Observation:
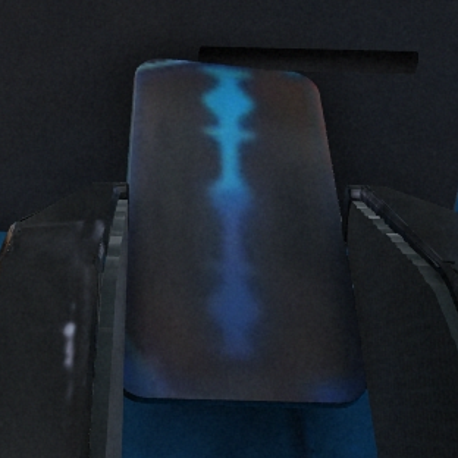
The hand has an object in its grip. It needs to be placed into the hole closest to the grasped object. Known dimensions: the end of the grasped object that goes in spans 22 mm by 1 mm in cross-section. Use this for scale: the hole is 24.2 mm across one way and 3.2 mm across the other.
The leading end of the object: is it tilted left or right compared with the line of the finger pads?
right
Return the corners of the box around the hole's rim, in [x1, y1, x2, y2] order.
[197, 45, 419, 74]
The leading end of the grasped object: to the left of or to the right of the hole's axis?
left
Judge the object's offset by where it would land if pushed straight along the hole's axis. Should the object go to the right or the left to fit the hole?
It should go to the right.
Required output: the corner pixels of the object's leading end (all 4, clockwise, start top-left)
(141, 53), (314, 73), (311, 79), (139, 59)
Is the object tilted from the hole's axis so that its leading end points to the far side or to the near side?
near side
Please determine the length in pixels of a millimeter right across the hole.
9.1
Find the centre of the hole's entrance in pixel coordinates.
(307, 60)
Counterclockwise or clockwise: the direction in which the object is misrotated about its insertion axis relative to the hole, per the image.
clockwise
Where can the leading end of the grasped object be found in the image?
(226, 66)
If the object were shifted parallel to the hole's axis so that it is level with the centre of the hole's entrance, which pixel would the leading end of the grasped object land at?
(226, 60)
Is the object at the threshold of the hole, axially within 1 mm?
yes
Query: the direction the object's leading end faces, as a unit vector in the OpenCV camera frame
[0.06, -0.70, 0.71]
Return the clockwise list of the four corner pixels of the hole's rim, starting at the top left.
(198, 45), (419, 51), (415, 74), (197, 68)
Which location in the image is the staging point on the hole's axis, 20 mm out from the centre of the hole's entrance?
(321, 188)
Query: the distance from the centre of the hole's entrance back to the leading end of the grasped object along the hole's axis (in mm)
1.0
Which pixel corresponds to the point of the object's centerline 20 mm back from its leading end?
(231, 211)
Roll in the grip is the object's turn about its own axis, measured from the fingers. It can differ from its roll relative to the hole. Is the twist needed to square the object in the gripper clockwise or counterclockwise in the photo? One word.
counterclockwise
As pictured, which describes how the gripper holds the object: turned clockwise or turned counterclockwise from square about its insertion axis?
It's held turned clockwise from square.
